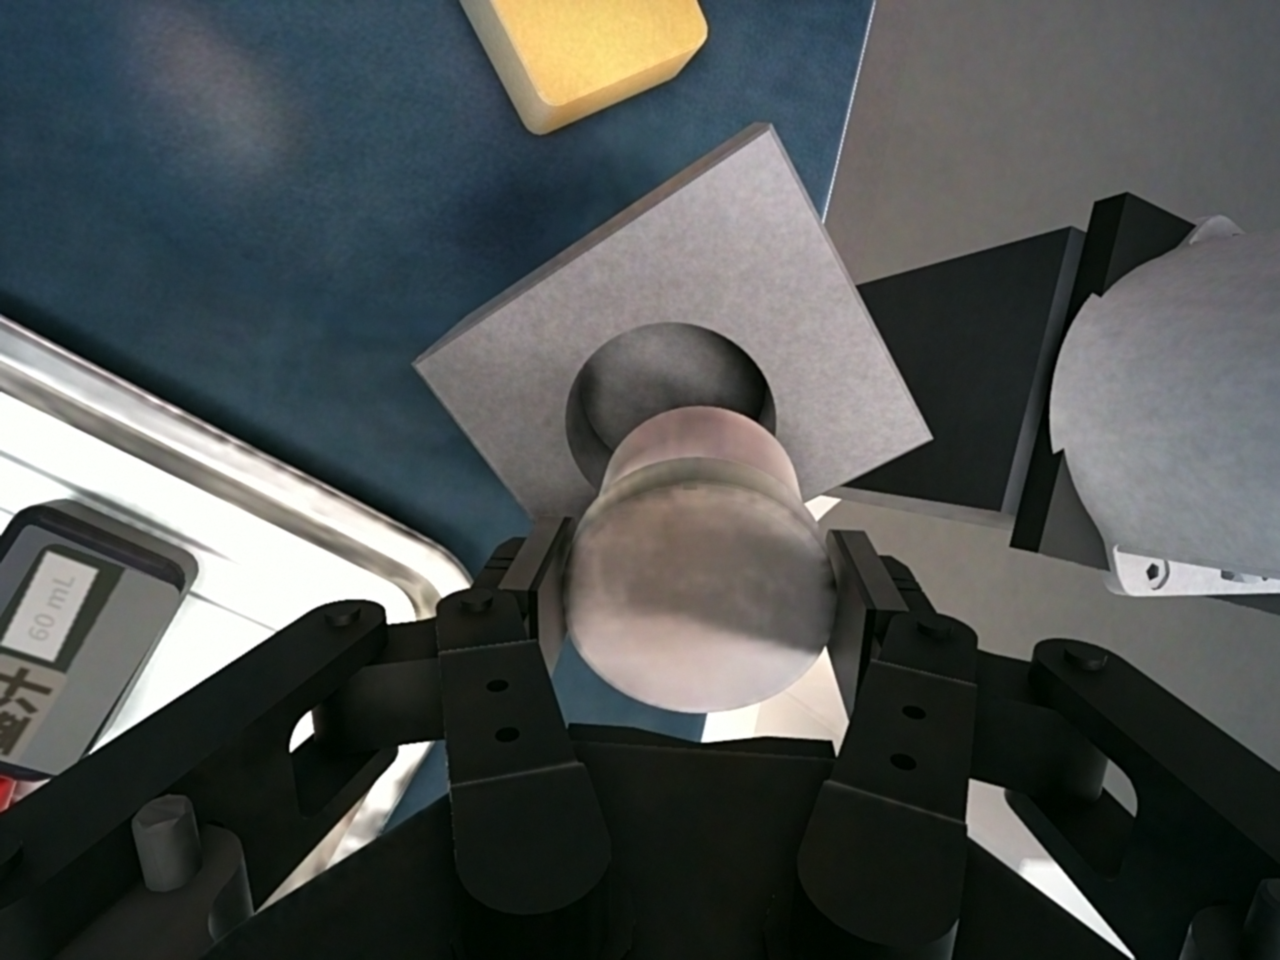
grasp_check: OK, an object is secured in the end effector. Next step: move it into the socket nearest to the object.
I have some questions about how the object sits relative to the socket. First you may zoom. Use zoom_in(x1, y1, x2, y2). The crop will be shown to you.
zoom_in(470, 170, 1040, 740)
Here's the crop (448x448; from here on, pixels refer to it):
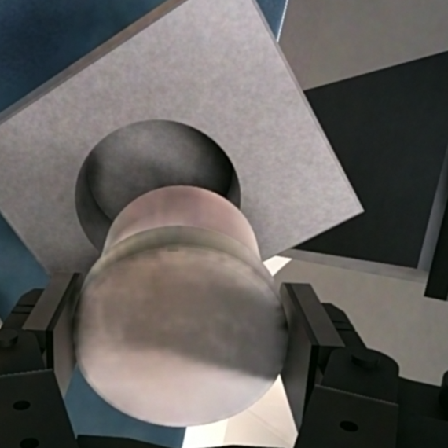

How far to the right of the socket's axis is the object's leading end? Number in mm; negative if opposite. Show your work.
Leading end at [180, 254], socket at [157, 201]
Gap along the axis ≈ 9.1 mm
Pushed straight in, it lands at [180, 241]
Its miss has a component of 24.4 px to the right
Scale that way ≈ 3.09 px/mm
Offset = 24.4 / 3.09 = 7.9 mm
=> 7.9

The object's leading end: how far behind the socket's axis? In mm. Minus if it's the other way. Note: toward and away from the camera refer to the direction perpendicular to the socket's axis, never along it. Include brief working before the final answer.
Leading end at [180, 254], socket at [157, 201]
Gap along the axis ≈ 9.1 mm
Pushed straight in, it lands at [180, 241]
Its miss has a component of 39.3 px away from the viewer
Scale that way ≈ 2.84 px/mm
Offset = 39.3 / 2.84 = 13.8 mm
=> 13.8

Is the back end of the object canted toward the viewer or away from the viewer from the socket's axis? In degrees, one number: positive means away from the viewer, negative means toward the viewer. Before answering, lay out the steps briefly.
If it were straight, the object would be seen about 26° from end-on
It's seen about 26° from end-on
Its back end leans 26 - 26 = 0°
=> 0
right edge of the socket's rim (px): [240, 203]
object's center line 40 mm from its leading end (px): [178, 324]
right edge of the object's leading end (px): [255, 256]
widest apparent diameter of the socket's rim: 166 px
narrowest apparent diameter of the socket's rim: 154 px
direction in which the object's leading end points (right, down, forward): [0.08, -0.43, 0.90]
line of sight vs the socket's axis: 22°
